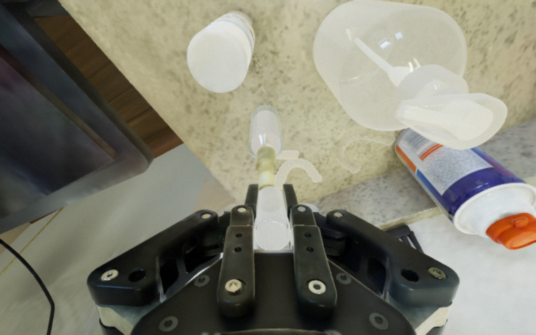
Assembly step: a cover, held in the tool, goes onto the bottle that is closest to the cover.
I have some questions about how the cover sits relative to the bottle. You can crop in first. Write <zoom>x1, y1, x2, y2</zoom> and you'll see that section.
<zoom>220, 180, 320, 280</zoom>
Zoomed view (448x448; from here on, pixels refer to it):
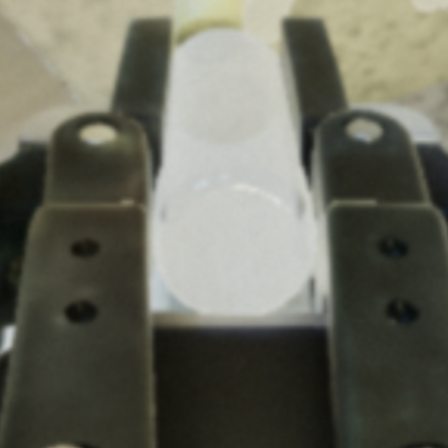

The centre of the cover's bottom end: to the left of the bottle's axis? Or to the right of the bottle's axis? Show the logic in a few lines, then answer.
Leading end at (223, 86), bottle at (209, 43)
Gap along the axis ≈ 5.1 mm
Pushed straight on, it lands at (223, 66)
Its miss has a component of 13.5 px to the right
Scale that way ≈ 5.76 px/mm
Offset = 13.5 / 5.76 = 2.3 mm
Final answer: Right

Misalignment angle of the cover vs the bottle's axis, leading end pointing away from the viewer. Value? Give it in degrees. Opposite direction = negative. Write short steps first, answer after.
If it were straight, the cover would be seen about 45° from end-on
It's seen about 20° from end-on
Its back end leans 45 - 20 = 25° toward the viewer, so its leading end points away from the viewer
Final answer: 25

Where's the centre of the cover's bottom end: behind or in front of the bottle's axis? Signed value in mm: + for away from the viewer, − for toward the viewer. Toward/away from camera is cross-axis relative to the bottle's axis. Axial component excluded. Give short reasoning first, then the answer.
Leading end at (223, 86), bottle at (209, 43)
Gap along the axis ≈ 5.1 mm
Pushed straight on, it lands at (223, 66)
Its miss has a component of 23.1 px away from the viewer
Scale that way ≈ 4.26 px/mm
Offset = 23.1 / 4.26 = 5.4 mm
Final answer: 5.4

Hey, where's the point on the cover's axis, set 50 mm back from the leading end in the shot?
(233, 227)

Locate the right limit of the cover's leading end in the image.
(286, 85)

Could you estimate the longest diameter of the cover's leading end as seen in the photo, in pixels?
124 px

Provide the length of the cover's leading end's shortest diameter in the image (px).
116 px

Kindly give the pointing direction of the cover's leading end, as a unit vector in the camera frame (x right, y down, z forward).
[-0.01, -0.21, 0.98]

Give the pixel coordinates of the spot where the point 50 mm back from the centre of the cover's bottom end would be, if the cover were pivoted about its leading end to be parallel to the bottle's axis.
(230, 357)

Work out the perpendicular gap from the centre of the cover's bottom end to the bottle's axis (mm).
5.9 mm
